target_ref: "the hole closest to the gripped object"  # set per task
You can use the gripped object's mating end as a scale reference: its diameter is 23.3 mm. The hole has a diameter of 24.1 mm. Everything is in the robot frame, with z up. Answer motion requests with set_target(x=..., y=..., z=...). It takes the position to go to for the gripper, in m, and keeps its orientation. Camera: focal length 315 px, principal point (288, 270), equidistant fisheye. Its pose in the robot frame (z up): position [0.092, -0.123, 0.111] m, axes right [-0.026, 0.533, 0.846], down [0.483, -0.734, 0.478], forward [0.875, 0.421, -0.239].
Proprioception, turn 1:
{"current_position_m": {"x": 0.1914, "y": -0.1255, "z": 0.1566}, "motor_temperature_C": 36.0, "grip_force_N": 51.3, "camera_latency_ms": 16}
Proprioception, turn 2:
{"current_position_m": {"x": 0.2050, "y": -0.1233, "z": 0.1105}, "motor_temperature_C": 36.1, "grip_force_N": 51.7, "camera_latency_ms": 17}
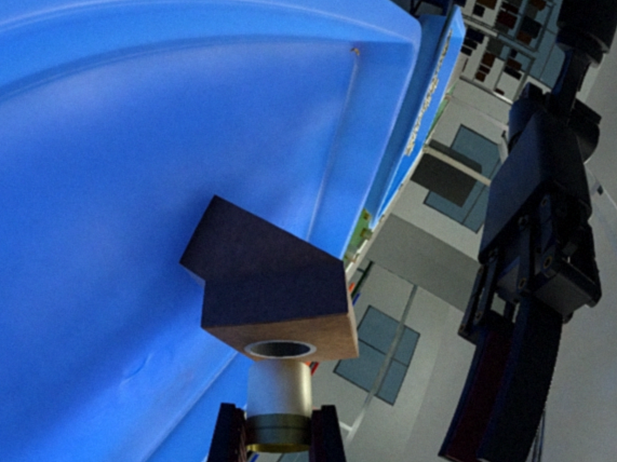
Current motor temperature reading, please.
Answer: 36.1 C
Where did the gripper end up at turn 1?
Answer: {"x": 0.1914, "y": -0.1255, "z": 0.1566}
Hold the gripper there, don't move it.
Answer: set_target(x=0.2050, y=-0.1233, z=0.1105)
